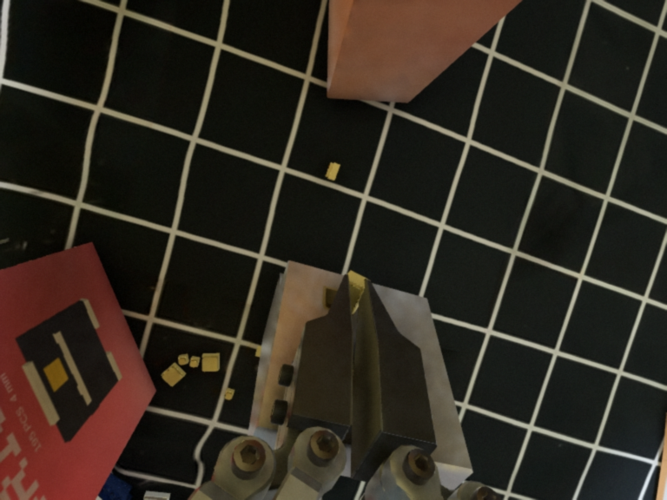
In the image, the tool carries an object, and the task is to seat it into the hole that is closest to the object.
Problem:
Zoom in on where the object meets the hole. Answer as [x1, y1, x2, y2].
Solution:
[310, 250, 410, 350]
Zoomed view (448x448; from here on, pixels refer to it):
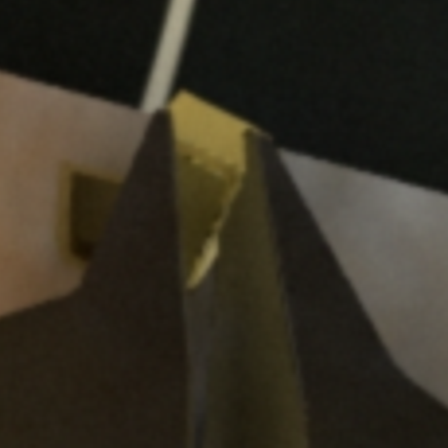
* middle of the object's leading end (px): [158, 251]
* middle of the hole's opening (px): [129, 227]
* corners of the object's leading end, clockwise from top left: [134, 205], [219, 251], [185, 299], [96, 251]
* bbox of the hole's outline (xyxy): [67, 170, 189, 287]
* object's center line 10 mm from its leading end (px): [202, 150]
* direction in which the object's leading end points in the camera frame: [-0.32, 0.83, 0.47]
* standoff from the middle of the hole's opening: 1.5 mm
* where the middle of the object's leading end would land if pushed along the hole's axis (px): [152, 264]

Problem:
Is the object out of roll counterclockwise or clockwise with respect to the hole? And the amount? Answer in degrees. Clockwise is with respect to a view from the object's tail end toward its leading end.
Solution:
clockwise, 24.2°

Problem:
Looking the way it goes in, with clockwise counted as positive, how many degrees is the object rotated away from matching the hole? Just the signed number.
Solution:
+24.2

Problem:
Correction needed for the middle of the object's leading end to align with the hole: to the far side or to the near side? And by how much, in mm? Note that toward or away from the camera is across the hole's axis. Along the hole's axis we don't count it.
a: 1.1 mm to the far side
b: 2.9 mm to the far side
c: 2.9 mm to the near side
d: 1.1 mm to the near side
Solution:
b

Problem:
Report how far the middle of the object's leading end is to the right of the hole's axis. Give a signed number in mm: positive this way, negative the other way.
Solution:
2.9

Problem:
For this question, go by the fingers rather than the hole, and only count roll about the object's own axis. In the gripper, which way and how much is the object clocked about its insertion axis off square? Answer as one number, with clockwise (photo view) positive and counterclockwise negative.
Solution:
21.9°

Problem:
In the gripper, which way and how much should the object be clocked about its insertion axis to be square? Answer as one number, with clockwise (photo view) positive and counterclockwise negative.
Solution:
-21.9°
